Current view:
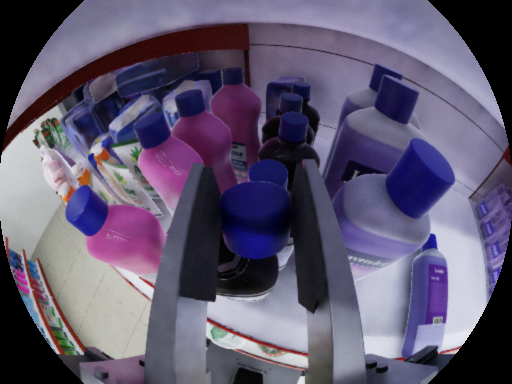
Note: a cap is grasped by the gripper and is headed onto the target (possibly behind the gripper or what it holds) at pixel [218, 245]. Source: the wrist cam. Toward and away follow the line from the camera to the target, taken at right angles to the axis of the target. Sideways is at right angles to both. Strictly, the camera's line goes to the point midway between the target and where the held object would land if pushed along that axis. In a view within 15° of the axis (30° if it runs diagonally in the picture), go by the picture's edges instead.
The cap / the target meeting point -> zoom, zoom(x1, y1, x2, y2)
zoom(160, 140, 350, 330)
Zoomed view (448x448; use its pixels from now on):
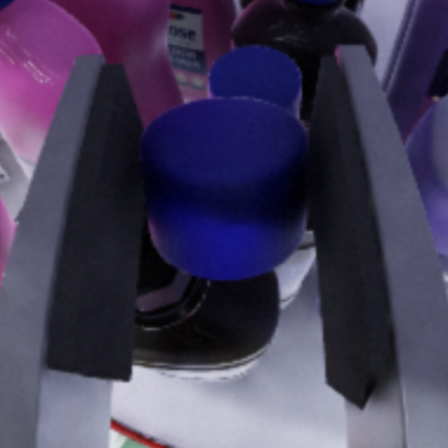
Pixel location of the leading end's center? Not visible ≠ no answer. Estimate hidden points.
[227, 221]
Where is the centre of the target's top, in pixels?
[137, 248]
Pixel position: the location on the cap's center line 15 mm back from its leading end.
[224, 152]
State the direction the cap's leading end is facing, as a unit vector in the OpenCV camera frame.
[0.04, 0.87, 0.49]
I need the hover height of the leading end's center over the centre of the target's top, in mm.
17 mm
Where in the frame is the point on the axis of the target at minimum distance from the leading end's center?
[118, 216]
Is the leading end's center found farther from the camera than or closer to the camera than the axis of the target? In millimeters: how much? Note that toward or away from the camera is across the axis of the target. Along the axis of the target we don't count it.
closer, 8 mm
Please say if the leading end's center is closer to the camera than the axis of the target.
yes
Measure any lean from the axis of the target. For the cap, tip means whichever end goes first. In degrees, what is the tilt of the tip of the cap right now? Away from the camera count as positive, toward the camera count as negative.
-22°
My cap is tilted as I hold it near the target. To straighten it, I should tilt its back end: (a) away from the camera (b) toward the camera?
b
